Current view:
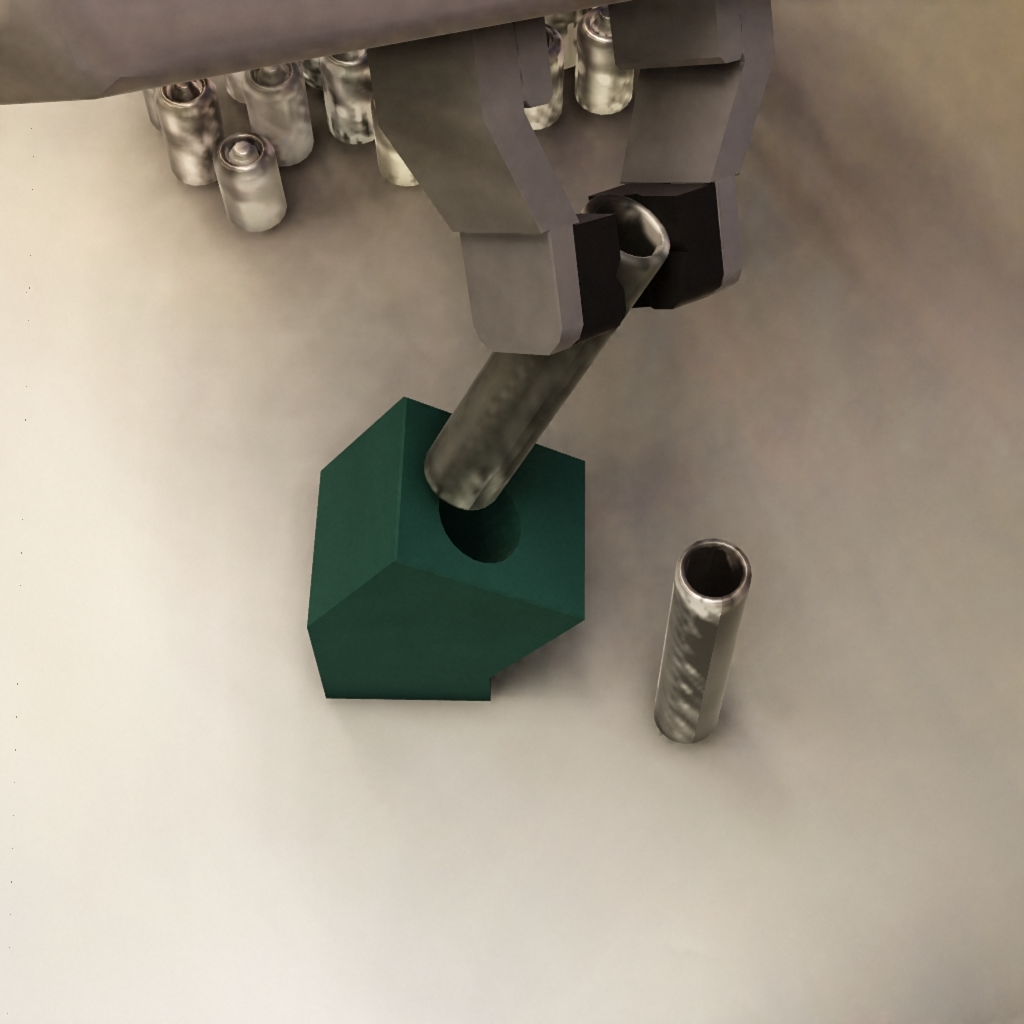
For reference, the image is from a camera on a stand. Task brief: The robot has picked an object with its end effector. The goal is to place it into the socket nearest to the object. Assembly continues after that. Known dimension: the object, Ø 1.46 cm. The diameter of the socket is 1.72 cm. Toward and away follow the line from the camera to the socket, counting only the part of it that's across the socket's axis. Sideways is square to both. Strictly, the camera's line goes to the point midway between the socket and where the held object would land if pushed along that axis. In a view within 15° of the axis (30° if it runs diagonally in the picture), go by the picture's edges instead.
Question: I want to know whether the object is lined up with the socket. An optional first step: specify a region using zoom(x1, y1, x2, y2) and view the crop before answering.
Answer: zoom(340, 310, 640, 610)
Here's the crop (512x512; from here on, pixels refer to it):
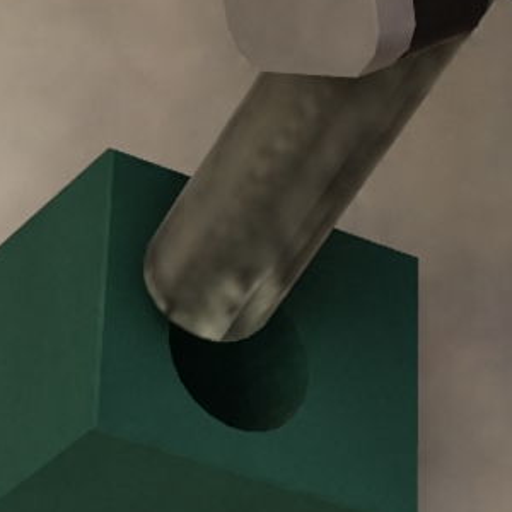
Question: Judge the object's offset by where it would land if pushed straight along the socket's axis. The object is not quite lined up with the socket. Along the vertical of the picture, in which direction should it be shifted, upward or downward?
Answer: Downward
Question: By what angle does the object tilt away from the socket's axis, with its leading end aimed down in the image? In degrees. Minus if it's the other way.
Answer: 12
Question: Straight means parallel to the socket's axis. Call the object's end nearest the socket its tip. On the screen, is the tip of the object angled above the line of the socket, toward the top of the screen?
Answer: No
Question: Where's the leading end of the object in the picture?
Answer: (205, 286)
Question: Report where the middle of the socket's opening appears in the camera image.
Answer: (239, 354)
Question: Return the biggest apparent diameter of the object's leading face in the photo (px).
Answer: 142 px
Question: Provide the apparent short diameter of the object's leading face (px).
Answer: 102 px
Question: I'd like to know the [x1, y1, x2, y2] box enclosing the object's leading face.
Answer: [140, 228, 270, 345]
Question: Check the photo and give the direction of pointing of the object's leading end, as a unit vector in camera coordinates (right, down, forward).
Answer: [-0.41, 0.57, 0.71]
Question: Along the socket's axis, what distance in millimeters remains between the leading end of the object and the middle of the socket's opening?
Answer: 2.8 mm
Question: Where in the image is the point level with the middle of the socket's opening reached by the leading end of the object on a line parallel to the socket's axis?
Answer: (191, 297)
